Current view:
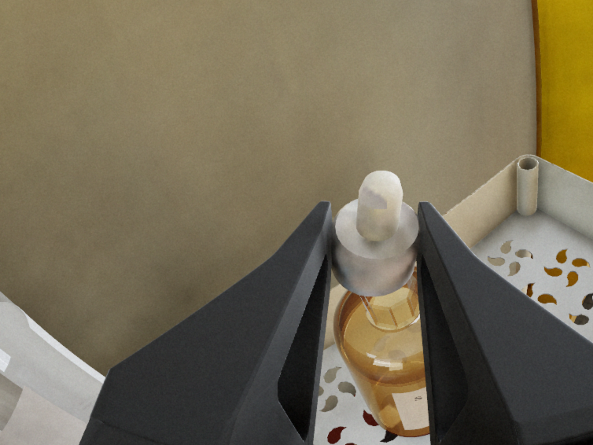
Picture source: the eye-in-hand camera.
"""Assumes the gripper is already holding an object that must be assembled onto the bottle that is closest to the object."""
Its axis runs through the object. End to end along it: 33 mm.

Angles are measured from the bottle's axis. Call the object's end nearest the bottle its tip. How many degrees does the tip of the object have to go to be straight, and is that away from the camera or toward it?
8.2°, toward the camera

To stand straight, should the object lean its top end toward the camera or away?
away

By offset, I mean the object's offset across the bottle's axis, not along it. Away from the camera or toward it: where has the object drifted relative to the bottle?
Toward it

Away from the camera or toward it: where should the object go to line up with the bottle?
Away from it

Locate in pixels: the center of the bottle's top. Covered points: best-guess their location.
[387, 285]

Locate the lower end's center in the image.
[373, 260]

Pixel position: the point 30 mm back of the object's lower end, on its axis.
[372, 191]

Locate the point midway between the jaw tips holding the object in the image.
[374, 218]

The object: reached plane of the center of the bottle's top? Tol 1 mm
No

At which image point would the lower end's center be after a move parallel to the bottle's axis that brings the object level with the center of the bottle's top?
[385, 295]
